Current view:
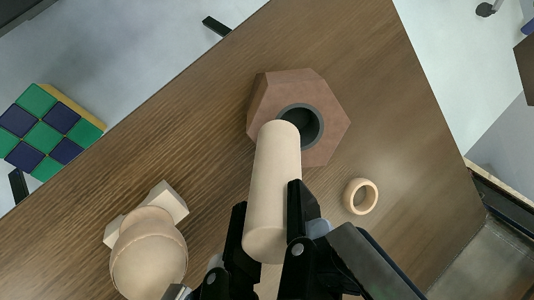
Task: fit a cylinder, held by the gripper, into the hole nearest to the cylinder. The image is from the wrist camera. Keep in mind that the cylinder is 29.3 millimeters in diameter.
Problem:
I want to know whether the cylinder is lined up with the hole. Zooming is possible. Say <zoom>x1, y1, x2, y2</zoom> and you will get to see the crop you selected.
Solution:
<zoom>140, 40, 380, 280</zoom>
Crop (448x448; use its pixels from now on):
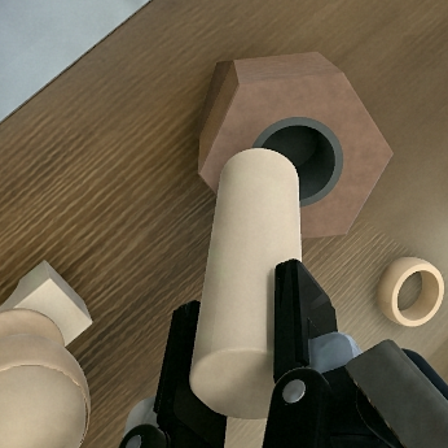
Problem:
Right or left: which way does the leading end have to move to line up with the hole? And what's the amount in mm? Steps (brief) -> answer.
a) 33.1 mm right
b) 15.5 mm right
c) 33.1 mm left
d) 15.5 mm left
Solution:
Leading end at (259,180), hole at (295,163)
Gap along the axis ≈ 15.2 mm
Pushed straight in, it lands at (256,167)
Its miss has a component of 38.9 px left
Scale that way ≈ 2.51 px/mm
Offset = 38.9 / 2.51 = 15.5 mm
Answer: b
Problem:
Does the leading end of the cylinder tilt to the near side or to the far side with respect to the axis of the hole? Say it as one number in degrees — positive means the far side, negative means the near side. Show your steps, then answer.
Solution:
Leading end at (259,180)
50 mm back along its center line: (253,274)
If it were straight, that would be at (272,240)
The difference has a component of 29.4 px to the far side
At about 2.96 px/mm, that's 29.4 / 2.96 = 9.9 mm
Its tail end leans asin(9.9 / 50) = 11° that way, so its leading end points to the near side
Answer: -11
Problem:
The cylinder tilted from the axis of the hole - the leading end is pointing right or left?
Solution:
right
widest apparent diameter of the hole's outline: 80 px
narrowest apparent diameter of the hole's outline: 74 px
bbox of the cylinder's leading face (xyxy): [220, 147, 298, 211]
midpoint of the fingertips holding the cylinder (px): (250,302)
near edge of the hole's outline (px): (284,127)
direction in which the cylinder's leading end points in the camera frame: [0.06, -0.60, 0.79]
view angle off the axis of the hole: 21°
